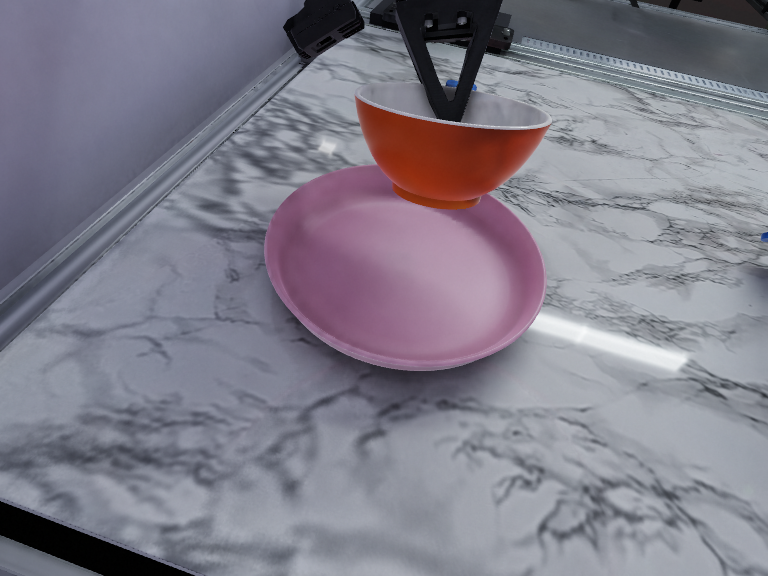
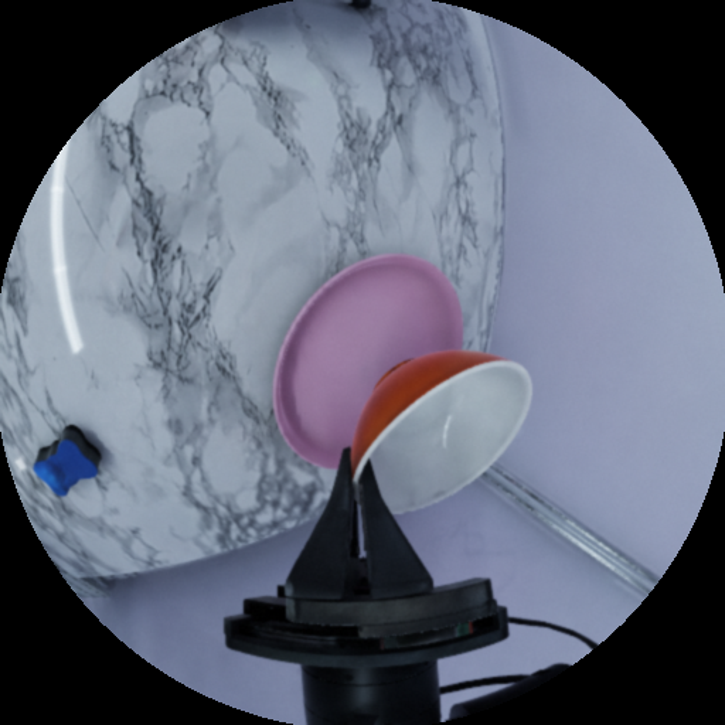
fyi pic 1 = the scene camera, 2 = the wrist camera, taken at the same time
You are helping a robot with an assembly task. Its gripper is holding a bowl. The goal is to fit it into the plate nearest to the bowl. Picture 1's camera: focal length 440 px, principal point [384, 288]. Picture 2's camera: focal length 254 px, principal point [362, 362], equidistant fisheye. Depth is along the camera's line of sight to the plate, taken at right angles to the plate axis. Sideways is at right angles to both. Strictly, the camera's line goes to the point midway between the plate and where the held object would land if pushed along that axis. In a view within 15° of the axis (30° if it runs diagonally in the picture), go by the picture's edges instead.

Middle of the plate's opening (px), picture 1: [408, 243]
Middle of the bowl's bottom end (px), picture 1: [436, 191]
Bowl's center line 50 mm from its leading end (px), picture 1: [450, 113]
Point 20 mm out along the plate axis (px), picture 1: [413, 221]
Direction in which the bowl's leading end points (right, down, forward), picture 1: [-0.11, 0.83, 0.54]
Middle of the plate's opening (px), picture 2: [392, 377]
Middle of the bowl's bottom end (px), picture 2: [409, 395]
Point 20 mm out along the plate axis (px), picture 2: [408, 388]
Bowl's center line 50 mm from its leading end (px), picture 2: [449, 446]
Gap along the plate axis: 37 mm
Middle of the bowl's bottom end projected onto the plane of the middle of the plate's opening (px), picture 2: [377, 373]
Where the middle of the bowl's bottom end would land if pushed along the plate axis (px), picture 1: [425, 233]
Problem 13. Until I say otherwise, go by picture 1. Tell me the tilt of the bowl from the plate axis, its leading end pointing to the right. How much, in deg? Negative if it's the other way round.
+3
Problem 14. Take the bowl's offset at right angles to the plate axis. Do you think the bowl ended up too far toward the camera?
No
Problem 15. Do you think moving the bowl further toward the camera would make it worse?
No
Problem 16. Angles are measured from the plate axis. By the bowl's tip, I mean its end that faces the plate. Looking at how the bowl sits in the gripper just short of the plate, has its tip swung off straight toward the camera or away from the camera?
Its tip has swung 15° toward the camera.
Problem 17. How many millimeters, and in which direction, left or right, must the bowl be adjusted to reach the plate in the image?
10 mm, left
